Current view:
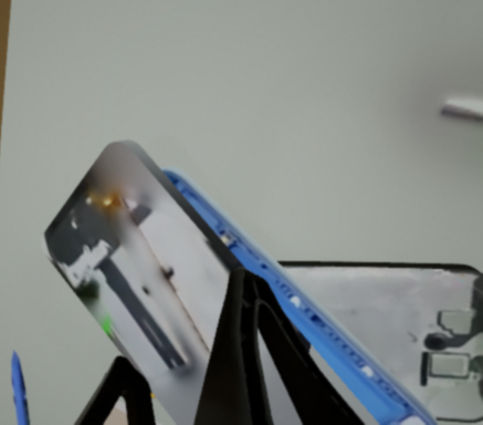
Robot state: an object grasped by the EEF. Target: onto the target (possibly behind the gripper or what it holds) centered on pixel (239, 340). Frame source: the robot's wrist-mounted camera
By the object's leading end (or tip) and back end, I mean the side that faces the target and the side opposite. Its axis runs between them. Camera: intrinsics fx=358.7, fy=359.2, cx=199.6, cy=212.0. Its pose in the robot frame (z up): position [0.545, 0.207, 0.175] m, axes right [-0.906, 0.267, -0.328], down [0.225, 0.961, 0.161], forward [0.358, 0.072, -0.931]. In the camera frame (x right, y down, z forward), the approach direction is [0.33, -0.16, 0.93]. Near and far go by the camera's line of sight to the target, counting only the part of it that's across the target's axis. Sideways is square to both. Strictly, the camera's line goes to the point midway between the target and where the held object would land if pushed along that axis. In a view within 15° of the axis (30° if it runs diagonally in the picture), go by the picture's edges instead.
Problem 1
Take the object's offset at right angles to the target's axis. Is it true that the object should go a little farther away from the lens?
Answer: Yes
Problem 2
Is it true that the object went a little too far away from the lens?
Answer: No
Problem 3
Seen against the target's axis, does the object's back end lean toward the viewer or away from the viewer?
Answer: Away
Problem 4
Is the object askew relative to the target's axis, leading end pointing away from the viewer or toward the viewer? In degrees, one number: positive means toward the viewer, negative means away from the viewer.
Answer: 9
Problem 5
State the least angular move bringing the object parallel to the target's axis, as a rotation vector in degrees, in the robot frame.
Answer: [5, -7, 0]
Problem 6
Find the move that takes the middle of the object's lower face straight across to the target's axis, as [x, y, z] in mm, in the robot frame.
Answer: [-7.1, 22.1, 0.0]
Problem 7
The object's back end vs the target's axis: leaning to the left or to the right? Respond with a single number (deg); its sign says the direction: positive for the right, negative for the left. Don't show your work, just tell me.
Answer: -2
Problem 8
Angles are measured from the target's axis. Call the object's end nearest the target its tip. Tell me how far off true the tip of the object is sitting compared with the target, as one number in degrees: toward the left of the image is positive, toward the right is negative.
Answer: -2°
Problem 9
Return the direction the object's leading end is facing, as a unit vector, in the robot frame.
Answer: [-0.13, -0.09, -0.99]
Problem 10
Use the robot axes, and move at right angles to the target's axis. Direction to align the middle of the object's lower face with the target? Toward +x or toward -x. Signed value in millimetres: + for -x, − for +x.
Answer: 7.1
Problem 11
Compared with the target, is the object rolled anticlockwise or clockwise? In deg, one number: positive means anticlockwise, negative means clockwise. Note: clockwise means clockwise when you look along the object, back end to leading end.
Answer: -6
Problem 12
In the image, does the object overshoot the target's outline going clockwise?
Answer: Yes.
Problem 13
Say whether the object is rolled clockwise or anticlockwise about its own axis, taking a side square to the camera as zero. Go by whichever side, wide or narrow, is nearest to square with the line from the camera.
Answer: Clockwise
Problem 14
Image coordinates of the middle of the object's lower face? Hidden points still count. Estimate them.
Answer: (192, 328)
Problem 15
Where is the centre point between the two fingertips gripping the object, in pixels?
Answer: (181, 324)
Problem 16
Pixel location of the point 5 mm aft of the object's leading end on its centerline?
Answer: (187, 335)
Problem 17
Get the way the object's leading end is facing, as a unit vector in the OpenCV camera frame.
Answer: [0.42, -0.28, 0.87]
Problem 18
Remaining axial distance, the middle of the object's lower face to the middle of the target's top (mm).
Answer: 29.8 mm
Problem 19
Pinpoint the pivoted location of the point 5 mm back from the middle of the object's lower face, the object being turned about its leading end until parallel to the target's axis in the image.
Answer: (188, 333)
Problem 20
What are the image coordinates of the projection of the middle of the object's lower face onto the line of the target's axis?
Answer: (222, 377)
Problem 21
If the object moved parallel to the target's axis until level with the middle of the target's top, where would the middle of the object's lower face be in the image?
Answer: (213, 299)
